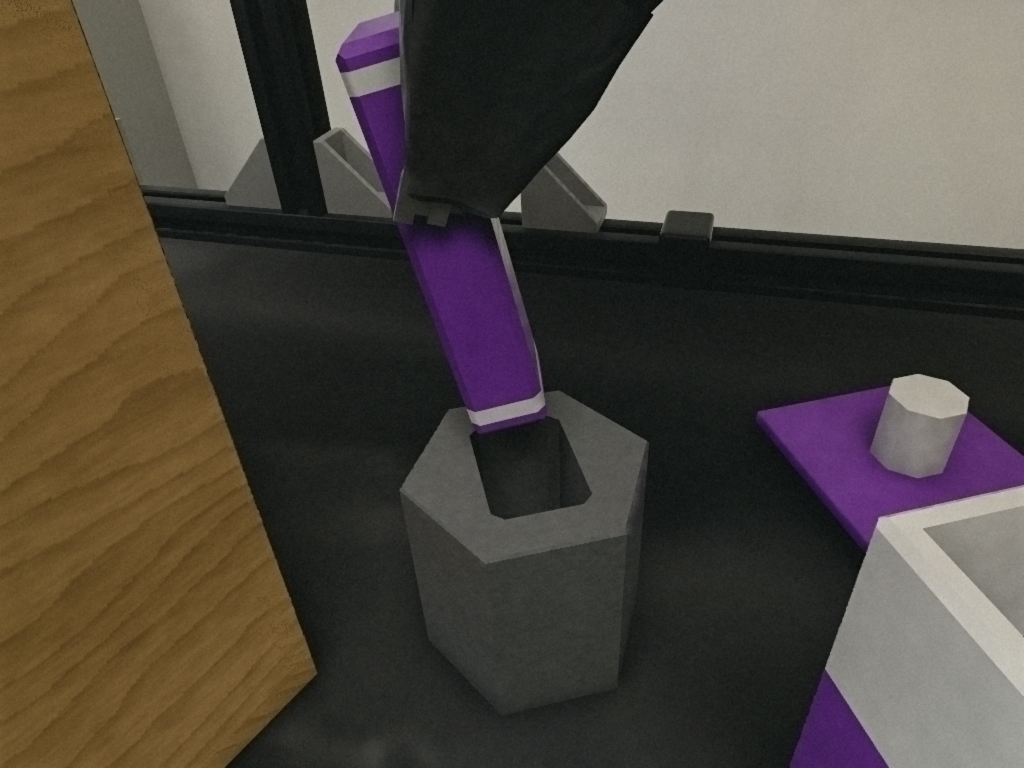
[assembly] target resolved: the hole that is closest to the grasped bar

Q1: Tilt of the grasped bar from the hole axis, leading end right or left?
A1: Right
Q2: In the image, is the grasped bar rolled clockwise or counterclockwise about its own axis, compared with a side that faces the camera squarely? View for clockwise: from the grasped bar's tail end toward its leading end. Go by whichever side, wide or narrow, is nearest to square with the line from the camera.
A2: Clockwise
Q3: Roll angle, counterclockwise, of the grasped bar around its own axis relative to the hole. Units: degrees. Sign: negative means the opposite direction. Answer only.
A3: -9
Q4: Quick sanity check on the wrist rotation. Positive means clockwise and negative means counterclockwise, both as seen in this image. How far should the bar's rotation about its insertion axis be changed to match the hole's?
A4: -9°
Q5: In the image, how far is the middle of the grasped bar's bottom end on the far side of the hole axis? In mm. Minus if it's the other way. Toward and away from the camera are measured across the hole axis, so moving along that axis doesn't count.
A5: 8.8
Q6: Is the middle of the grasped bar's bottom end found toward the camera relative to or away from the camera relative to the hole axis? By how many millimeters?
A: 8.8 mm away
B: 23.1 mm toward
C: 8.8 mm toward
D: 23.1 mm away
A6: A
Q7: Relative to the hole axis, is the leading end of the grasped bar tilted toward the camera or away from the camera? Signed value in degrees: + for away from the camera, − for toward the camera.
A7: -1
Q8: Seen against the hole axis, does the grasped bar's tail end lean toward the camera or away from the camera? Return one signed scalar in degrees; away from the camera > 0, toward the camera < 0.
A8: 1
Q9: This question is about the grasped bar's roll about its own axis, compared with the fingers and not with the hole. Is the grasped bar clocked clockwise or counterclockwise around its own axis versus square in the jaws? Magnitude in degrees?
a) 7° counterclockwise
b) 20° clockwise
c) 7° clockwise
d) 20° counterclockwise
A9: c
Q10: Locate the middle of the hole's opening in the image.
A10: (527, 463)
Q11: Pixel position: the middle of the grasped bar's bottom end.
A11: (510, 398)
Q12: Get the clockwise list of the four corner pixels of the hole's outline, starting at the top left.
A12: (467, 429), (556, 413), (595, 501), (492, 522)
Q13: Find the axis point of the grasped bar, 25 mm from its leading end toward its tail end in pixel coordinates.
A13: (471, 278)
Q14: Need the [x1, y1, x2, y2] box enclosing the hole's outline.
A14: [467, 413, 595, 522]
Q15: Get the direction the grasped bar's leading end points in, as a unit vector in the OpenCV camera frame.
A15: [0.25, 0.79, 0.56]
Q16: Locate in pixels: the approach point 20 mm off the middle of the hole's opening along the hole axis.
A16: (522, 372)
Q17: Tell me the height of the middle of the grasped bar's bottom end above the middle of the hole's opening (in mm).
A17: 8.2
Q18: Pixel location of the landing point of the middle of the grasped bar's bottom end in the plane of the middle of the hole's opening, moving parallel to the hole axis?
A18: (512, 432)
